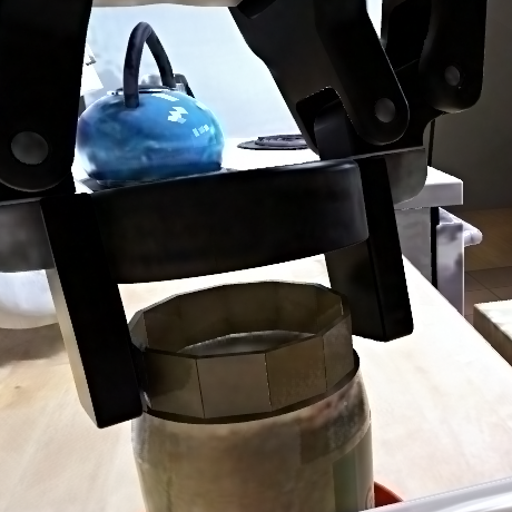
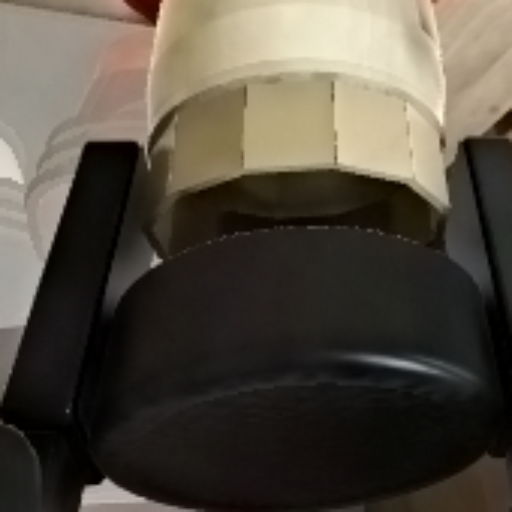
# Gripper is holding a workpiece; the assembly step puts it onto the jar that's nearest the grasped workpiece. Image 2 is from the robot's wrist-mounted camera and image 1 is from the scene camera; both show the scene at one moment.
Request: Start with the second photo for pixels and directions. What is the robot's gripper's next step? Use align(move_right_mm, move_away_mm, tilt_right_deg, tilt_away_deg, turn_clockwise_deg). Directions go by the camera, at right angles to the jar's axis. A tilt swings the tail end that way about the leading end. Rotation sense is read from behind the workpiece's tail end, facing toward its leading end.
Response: align(-0.1, -2.3, 1, 9, 0)
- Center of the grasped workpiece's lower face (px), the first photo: x=240, y=258
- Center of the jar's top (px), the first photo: x=241, y=312
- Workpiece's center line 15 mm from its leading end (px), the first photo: x=225, y=177
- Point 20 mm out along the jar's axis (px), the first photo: x=229, y=211
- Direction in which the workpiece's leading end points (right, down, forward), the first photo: [0.13, 0.97, 0.22]
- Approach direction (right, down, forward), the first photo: [0.02, 0.94, 0.33]
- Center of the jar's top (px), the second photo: x=300, y=235
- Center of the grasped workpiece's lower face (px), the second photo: x=302, y=325
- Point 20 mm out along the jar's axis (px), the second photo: x=302, y=393
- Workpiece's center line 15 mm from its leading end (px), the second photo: x=302, y=452
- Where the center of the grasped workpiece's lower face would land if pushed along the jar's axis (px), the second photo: x=301, y=241
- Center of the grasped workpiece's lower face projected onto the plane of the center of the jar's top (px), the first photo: x=247, y=316
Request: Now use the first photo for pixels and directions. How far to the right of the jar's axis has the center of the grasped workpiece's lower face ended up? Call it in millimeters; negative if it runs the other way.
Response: 0.9
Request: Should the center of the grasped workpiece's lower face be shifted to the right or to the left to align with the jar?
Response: Left
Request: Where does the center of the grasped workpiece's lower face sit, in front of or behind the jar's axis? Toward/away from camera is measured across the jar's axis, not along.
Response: In front
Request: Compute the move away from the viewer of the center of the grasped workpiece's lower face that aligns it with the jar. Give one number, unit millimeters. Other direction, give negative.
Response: 2.1
